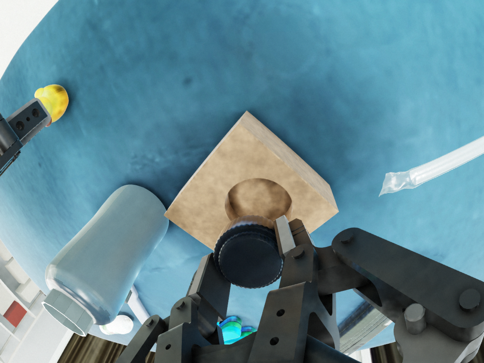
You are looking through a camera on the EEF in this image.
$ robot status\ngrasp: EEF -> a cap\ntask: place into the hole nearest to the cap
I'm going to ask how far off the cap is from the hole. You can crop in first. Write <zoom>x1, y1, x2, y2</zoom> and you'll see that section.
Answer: <zoom>170, 150, 330, 310</zoom>
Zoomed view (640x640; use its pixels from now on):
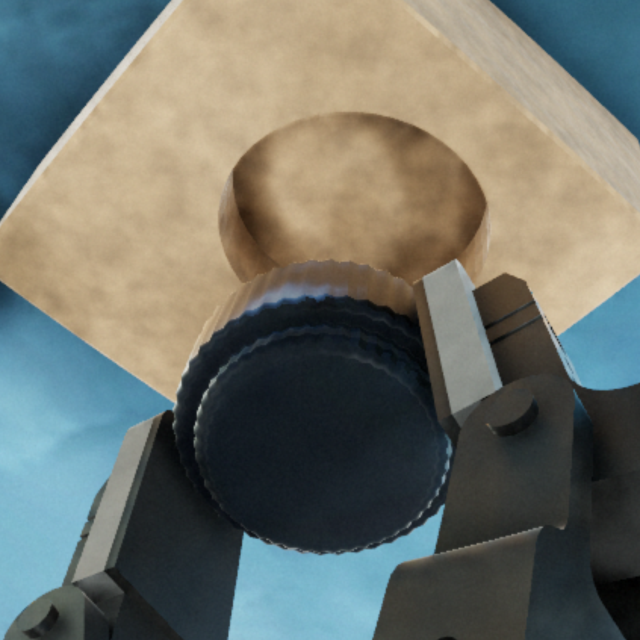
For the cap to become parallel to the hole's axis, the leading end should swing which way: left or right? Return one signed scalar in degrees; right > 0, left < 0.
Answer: +1
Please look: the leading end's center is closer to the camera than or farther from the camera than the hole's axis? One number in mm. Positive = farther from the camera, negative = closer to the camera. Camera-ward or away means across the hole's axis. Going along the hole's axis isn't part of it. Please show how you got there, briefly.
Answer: Leading end at (328, 387), hole at (353, 233)
Gap along the axis ≈ 18.3 mm
Pushed straight in, it lands at (339, 309)
Its miss has a component of 77.2 px farther from the camera
Scale that way ≈ 4.93 px/mm
Offset = 77.2 / 4.93 = 15.7 mm
Answer: +15.7
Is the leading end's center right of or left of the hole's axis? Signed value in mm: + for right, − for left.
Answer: -0.3
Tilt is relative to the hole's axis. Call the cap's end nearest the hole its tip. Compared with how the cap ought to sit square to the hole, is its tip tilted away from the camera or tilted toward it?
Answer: Away from the camera
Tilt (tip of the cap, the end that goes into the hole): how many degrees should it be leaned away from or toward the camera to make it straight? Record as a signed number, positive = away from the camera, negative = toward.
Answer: -17°
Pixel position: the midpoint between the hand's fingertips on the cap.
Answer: (323, 416)
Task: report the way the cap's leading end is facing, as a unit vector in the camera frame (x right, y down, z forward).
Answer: [0.09, -0.21, 0.97]
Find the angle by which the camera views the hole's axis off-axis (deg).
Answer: 35
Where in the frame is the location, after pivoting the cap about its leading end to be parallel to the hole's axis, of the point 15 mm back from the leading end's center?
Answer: (316, 461)
